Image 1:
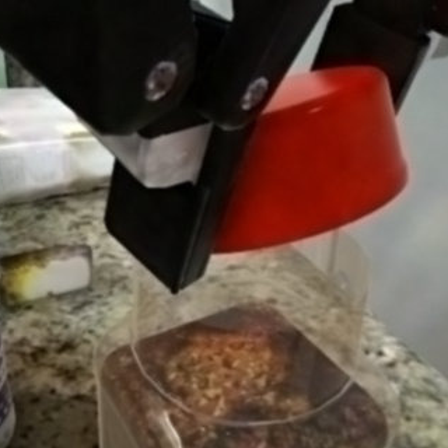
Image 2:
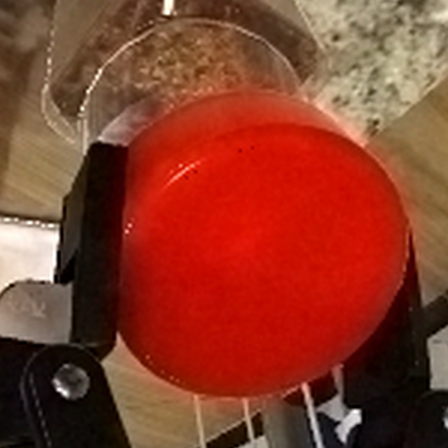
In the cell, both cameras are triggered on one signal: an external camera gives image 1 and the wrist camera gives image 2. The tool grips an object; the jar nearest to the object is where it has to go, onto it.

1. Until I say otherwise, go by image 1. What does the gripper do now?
Swing the object's back end 17° right and 10° closer to the camera, pivoting on its leading end. Shift the object 3.3 mm left and 4.4 mm closer to the camera. Then push it straight on.
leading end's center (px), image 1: (269, 198)
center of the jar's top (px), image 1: (249, 253)
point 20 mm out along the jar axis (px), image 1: (255, 169)
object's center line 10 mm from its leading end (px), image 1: (258, 153)
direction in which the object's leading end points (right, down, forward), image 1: [0.26, 0.94, 0.21]
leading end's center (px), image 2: (237, 225)
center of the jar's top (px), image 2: (205, 181)
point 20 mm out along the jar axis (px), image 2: (218, 252)
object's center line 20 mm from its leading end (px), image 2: (267, 274)
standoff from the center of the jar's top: 11.4 mm
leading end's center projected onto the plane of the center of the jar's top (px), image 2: (228, 187)
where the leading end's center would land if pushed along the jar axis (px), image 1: (265, 243)

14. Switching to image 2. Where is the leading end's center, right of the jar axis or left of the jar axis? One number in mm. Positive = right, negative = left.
+4.6

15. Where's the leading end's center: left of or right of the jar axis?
right

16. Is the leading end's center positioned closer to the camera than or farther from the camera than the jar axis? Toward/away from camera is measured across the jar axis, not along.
farther
